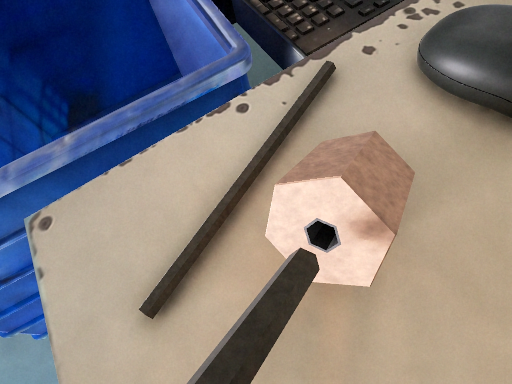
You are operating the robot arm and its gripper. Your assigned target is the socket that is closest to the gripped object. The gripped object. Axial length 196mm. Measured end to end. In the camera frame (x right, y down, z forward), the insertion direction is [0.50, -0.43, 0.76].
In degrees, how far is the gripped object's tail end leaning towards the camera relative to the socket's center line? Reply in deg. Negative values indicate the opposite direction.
5
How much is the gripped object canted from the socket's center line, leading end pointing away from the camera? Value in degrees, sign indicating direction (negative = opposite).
5
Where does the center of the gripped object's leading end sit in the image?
x=304, y=261
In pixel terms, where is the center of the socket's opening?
x=321, y=235
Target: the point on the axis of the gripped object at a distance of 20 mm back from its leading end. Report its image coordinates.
x=276, y=302
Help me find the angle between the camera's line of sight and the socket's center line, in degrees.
39
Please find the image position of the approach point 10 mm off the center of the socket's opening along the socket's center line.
x=311, y=252
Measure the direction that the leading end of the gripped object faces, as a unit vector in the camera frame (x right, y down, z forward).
[0.49, -0.35, 0.80]
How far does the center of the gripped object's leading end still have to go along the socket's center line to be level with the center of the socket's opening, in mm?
15 mm
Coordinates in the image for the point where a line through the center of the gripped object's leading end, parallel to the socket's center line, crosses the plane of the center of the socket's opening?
x=321, y=235
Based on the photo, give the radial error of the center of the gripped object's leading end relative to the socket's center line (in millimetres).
0
